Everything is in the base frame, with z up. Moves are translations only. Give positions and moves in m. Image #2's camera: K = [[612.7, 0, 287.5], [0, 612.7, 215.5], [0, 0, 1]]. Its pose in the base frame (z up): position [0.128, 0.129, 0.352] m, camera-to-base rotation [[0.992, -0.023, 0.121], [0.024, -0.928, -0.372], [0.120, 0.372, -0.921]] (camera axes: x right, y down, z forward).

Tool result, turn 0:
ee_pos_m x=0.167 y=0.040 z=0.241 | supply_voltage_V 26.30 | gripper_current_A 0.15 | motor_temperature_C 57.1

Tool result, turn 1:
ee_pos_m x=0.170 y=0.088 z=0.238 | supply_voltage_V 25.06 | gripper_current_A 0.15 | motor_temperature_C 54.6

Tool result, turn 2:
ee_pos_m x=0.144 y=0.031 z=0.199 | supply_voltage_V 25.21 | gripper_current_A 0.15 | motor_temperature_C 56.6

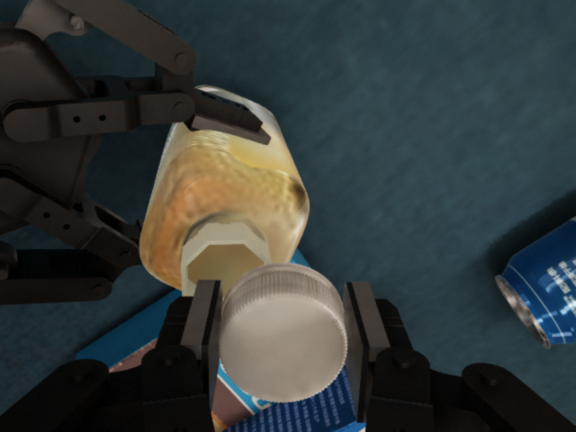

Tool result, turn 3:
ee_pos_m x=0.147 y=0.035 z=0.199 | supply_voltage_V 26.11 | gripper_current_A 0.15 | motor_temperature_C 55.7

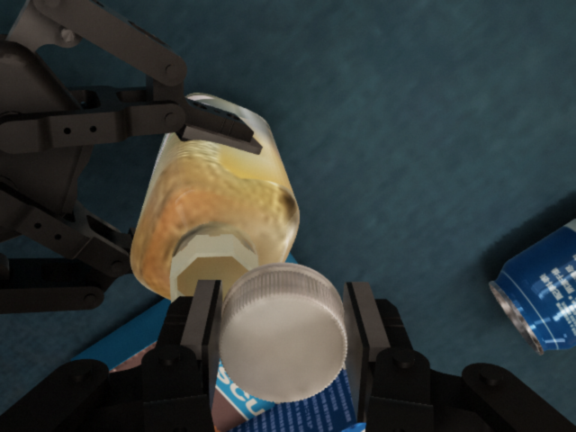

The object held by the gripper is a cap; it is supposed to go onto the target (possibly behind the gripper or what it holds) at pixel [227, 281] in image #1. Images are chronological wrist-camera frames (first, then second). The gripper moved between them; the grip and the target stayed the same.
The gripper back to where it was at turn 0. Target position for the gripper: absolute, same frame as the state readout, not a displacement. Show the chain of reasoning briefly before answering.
Now at x=0.147 y=0.035 z=0.199
Move by x=0.020 y=0.005 z=0.042
x: 0.147 + 0.020 = 0.167
y: 0.035 + 0.005 = 0.040
z: 0.199 + 0.042 = 0.241
So: x=0.167 y=0.040 z=0.241
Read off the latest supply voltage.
26.11 V
